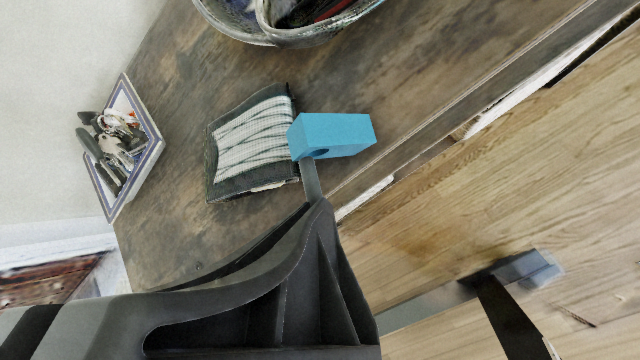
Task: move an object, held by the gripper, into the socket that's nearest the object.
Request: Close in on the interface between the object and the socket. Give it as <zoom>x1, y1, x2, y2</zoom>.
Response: <zoom>260, 120, 360, 220</zoom>
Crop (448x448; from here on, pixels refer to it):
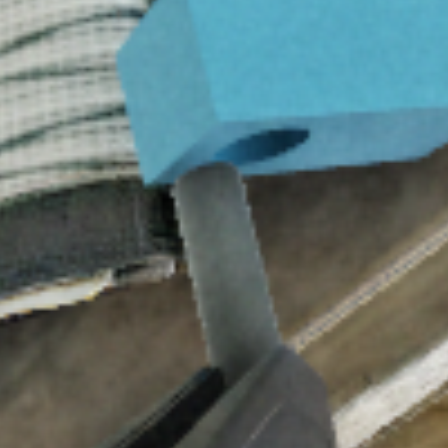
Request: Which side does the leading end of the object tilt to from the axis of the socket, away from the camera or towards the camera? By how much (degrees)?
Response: 0°
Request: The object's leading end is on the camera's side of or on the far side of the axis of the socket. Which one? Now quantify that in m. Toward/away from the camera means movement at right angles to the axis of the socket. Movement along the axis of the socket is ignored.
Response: Hard to tell from this view: somewhere between 0.001 m to the far side and 0.012 m to the far side. I'd look again from closer, or from another side.
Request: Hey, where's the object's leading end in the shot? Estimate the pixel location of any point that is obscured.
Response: (203, 170)
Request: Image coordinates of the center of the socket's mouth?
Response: (260, 147)
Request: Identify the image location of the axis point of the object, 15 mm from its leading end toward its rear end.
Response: (225, 265)
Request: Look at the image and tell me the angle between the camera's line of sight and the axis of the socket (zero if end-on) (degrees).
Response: 75
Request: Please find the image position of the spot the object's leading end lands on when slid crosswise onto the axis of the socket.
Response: (261, 150)
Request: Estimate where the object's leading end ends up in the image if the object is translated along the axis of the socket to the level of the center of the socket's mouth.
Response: (203, 167)
